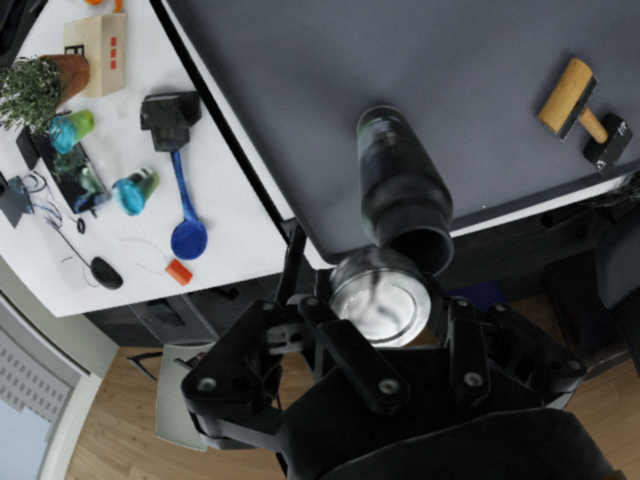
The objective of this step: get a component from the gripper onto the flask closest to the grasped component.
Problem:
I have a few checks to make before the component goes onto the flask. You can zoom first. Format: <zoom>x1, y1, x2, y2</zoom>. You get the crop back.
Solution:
<zoom>260, 150, 520, 410</zoom>
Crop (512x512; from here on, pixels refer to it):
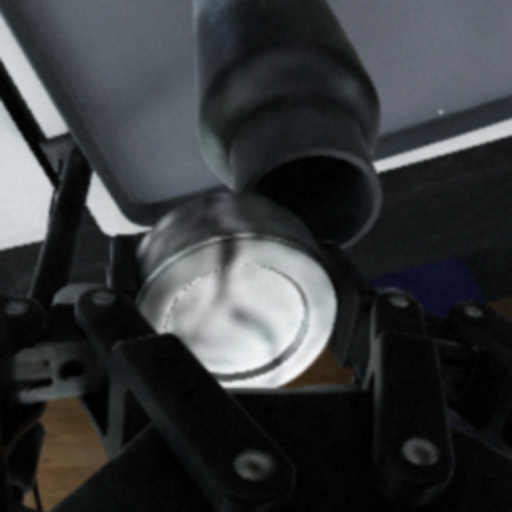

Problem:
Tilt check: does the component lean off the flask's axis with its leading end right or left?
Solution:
Left

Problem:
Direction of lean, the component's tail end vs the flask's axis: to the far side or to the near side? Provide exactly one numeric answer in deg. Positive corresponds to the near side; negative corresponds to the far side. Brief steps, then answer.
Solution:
Leading end at [225, 278]
20 mm back along its center line: [236, 319]
If it were straight, that would be at [228, 334]
The difference has a component of 11.0 px to the near side
At about 2.19 px/mm, that's 11.0 / 2.19 = 5.0 mm
Its tail end leans asin(5.0 / 20) = 14° that way, so its leading end points to the far side
Final answer: +14

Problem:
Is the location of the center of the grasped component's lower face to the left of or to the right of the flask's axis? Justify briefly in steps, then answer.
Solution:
Leading end at [225, 278], flask at [310, 209]
Gap along the axis ≈ 22.6 mm
Pushed straight on, it lands at [223, 225]
Its miss has a component of 88.7 px left
Scale that way ≈ 3.12 px/mm
Offset = 88.7 / 3.12 = 28.4 mm
Final answer: Left

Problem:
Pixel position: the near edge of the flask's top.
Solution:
[305, 148]

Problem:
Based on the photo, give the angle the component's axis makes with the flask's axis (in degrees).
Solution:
17 degrees
